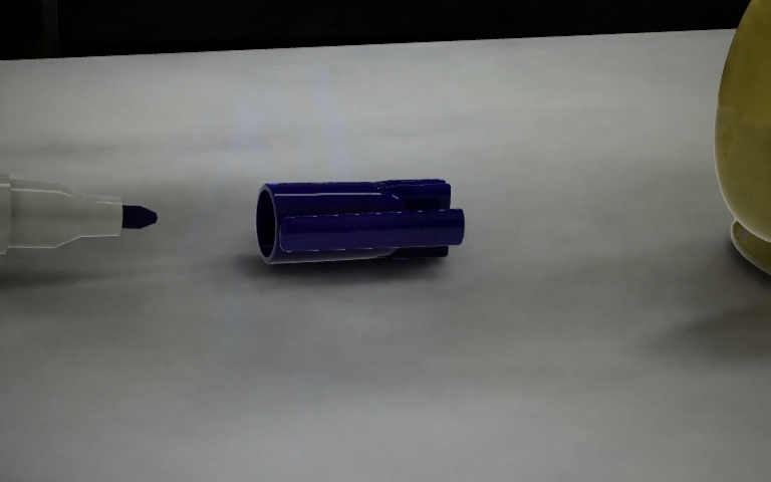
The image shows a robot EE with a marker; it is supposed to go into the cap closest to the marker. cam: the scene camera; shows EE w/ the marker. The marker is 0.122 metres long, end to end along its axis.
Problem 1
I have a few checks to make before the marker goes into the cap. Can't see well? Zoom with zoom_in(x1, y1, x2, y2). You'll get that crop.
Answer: zoom_in(0, 30, 370, 400)
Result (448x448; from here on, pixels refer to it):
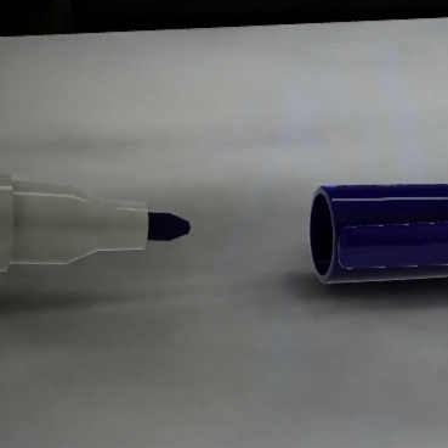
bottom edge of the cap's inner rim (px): (322, 275)
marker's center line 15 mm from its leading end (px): (95, 224)
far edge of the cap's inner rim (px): (310, 234)
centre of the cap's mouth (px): (321, 234)
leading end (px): (191, 227)
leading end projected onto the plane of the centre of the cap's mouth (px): (322, 223)
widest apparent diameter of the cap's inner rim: 82 px
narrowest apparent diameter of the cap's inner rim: 23 px
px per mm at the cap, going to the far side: 1.7
